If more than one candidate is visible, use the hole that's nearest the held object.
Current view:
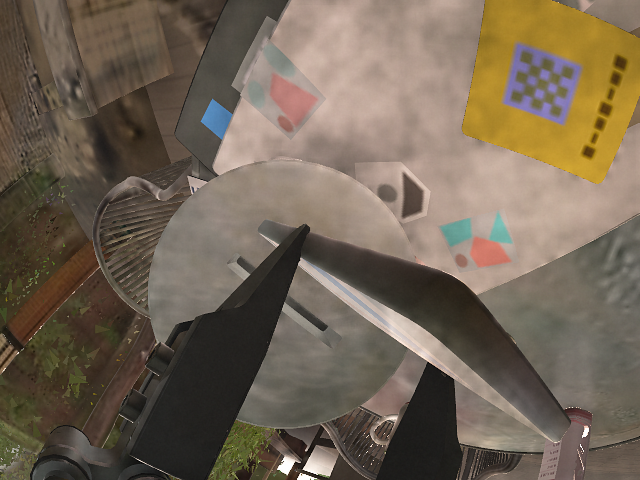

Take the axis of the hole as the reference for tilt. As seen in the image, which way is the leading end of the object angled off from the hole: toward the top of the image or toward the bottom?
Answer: top
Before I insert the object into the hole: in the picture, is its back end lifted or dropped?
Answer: Dropped
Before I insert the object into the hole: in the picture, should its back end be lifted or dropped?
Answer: Lifted
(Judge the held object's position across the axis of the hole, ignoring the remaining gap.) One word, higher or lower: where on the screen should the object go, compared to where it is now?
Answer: lower
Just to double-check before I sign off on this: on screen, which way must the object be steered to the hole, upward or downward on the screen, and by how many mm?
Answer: Downward, 15.9 mm
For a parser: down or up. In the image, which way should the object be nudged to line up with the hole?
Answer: down
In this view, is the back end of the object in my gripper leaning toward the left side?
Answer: No
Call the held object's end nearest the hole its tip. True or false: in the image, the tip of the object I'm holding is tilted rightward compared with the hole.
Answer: False
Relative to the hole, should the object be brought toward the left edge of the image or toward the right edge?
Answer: It should be brought toward the left edge.
